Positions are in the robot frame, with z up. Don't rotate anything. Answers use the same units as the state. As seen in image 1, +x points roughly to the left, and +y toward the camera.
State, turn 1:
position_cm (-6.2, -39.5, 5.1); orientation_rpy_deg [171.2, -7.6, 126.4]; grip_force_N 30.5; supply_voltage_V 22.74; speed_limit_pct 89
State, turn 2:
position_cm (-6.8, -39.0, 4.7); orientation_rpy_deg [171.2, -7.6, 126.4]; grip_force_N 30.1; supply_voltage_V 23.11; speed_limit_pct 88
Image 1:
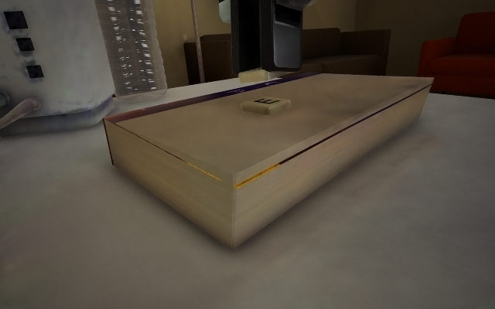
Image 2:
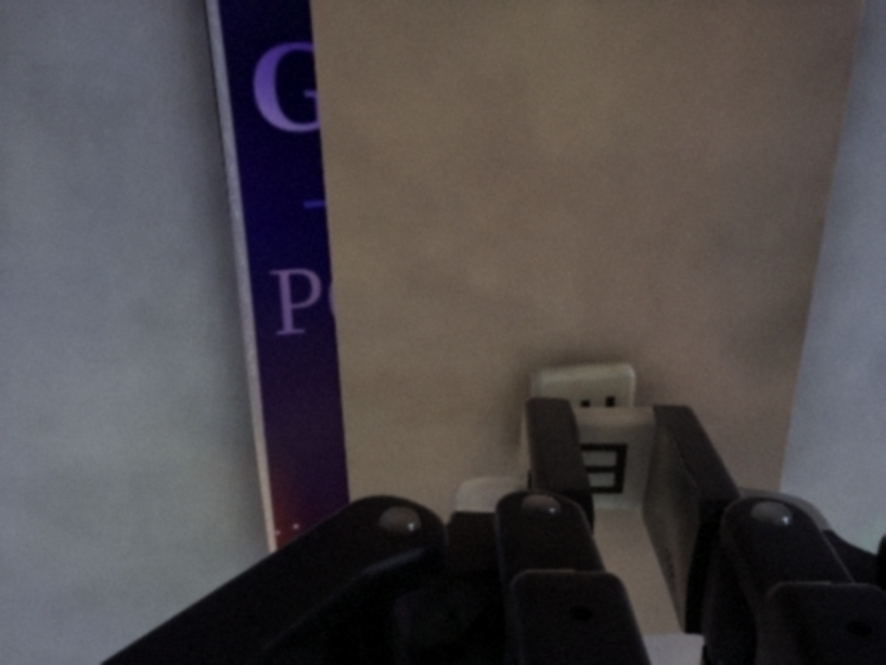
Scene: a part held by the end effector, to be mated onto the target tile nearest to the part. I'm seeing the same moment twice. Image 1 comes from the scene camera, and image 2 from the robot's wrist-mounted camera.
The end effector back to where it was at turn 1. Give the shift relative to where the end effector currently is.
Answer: (0.6, -0.5, 0.4)
